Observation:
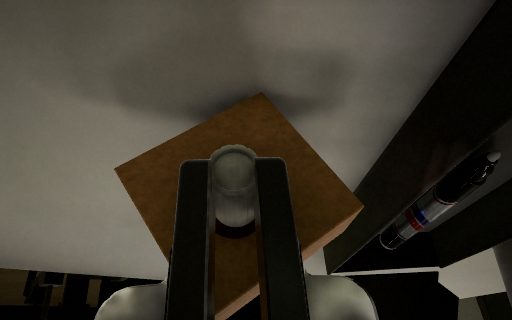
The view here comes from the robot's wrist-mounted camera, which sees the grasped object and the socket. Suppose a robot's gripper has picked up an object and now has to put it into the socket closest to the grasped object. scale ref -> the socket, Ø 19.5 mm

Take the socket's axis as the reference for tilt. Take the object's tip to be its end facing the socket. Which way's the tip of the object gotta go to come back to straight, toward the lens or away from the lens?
Toward
